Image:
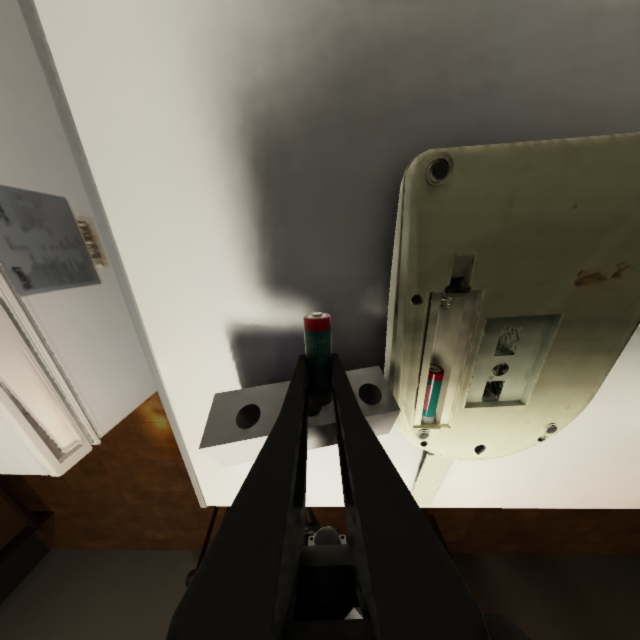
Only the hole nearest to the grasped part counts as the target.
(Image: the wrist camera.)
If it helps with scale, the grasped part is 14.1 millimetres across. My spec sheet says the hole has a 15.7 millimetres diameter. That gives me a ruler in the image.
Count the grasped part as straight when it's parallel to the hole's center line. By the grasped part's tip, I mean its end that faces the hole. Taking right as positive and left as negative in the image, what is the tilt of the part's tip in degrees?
-4°

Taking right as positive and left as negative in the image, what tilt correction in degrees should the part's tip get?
4°

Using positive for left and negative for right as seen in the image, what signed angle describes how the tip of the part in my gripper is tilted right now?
4°

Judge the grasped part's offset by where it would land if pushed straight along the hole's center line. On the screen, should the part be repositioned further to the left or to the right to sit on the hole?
It should be repositioned further to the left.

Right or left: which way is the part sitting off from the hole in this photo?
right

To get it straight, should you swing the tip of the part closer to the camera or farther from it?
farther

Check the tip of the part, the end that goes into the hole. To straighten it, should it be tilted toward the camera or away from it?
Away from it

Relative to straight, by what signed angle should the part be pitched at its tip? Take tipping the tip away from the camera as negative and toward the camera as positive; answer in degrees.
-24°

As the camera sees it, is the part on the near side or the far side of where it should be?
the near side
